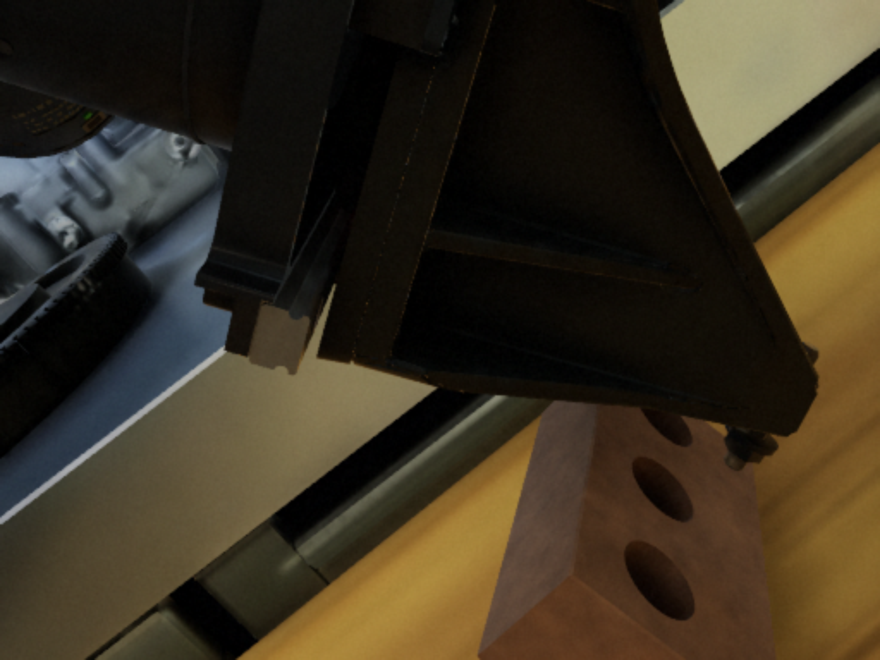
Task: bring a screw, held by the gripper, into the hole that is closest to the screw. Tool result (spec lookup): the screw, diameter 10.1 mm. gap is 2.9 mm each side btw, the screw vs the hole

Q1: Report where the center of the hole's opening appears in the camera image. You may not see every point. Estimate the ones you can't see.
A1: (662, 488)

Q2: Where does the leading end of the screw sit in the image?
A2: (732, 465)

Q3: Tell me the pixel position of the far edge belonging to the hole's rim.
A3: (675, 477)

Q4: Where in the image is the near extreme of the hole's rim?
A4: (648, 499)

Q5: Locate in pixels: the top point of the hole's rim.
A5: (635, 457)

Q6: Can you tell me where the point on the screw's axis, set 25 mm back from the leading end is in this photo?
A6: (804, 357)

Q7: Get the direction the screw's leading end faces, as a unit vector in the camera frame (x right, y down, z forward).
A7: [-0.39, 0.83, 0.40]

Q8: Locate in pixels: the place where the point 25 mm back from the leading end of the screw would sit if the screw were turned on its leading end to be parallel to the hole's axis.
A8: (833, 379)

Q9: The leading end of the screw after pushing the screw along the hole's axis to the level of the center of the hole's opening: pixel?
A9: (680, 508)

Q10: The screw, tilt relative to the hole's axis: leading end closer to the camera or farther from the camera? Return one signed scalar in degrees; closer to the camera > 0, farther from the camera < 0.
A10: -1
